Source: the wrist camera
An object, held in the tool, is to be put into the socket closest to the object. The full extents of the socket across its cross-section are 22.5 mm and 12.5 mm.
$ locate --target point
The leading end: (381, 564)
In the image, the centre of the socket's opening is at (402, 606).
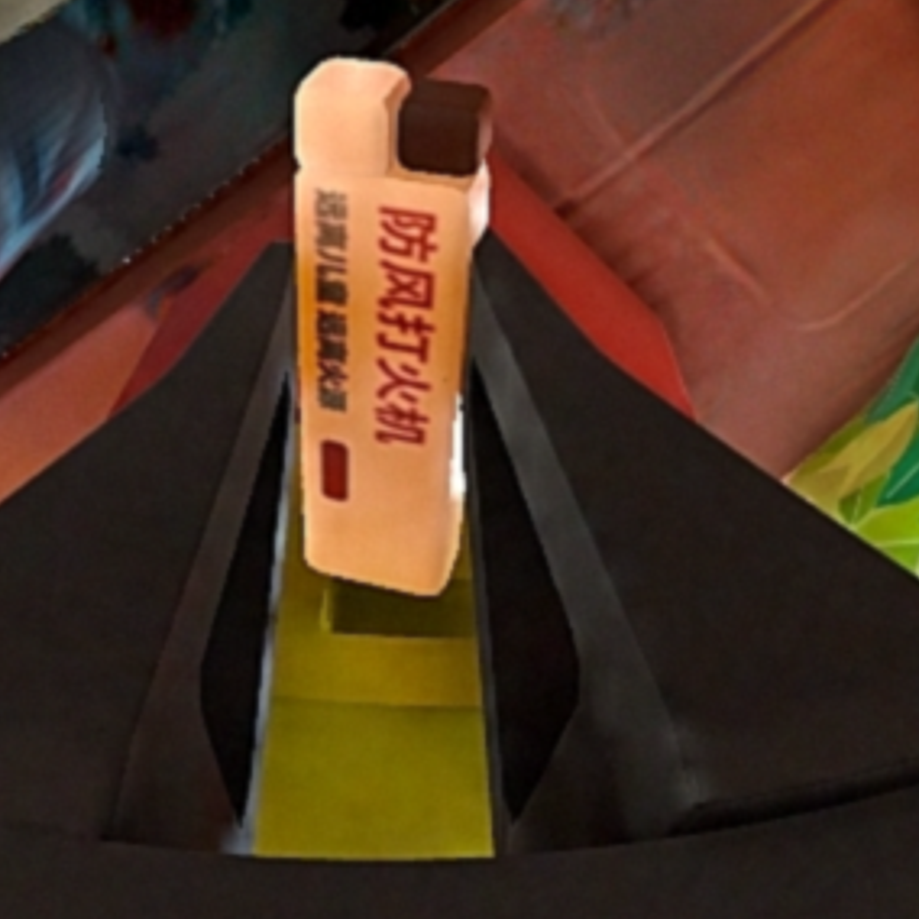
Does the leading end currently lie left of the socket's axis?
yes
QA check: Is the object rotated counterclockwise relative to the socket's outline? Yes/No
No
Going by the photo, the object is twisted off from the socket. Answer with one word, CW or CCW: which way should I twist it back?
CCW
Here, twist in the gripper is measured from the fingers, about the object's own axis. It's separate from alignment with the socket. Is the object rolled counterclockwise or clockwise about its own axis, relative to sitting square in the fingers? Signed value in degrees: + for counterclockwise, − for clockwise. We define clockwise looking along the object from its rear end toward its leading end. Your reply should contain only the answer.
-17.4
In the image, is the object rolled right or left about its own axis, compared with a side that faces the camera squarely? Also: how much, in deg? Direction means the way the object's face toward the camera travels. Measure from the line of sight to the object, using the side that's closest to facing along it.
left, 15.4°
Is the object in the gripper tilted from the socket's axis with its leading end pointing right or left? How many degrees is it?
left, 1.3°
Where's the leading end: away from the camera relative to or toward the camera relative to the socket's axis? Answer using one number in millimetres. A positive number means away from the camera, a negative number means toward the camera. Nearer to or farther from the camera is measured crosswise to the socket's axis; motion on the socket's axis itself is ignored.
0
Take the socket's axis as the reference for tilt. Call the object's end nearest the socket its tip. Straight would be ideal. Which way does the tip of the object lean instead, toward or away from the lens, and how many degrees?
Away from the lens, 5.0°
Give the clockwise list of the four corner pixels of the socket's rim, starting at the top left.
(328, 572), (481, 578), (481, 638), (317, 632)
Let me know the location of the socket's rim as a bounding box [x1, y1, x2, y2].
[317, 572, 481, 638]
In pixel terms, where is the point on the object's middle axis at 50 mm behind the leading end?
(390, 266)
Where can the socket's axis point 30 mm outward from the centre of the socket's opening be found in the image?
(405, 446)
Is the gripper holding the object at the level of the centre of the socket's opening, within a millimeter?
no
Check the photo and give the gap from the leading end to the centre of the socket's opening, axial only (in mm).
9 mm
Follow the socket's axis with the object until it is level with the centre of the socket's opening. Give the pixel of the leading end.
(381, 605)
